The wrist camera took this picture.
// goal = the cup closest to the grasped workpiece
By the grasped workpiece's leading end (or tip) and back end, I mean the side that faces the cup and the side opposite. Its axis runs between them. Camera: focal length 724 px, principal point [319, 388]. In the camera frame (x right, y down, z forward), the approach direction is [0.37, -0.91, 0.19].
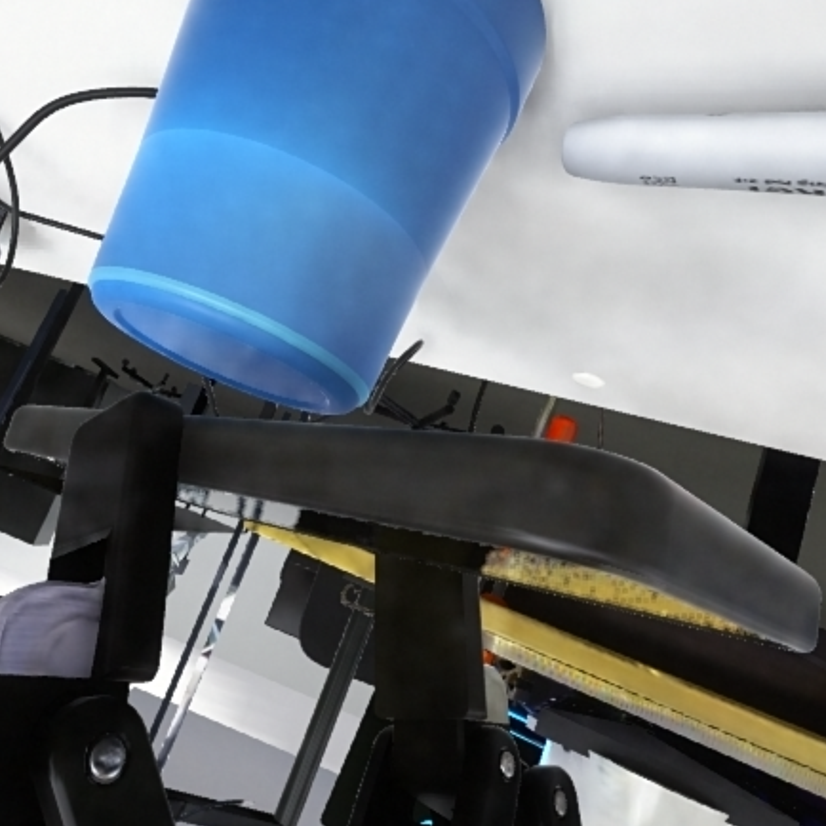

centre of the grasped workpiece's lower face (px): [326, 471]
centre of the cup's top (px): [221, 362]
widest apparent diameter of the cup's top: 286 px
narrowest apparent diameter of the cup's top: 51 px
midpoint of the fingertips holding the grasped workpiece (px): [305, 447]
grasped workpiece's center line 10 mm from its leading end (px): [311, 527]
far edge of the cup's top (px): [223, 385]
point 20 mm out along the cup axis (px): [180, 457]
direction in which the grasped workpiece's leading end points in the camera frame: [0.26, -0.94, 0.23]
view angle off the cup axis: 80 degrees
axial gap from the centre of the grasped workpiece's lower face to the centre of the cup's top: 13.2 mm
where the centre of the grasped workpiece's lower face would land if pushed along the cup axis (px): [354, 402]
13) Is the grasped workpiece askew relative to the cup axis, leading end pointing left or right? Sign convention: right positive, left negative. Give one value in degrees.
-7
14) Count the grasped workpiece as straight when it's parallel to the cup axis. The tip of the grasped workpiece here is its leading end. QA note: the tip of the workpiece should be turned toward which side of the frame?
Right
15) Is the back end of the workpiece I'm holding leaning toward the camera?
Yes.
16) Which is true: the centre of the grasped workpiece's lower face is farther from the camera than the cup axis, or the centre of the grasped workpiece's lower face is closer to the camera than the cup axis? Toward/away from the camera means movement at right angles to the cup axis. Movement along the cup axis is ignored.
closer
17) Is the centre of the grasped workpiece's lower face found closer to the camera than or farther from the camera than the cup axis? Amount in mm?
closer, 13.9 mm
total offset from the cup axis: 29.2 mm
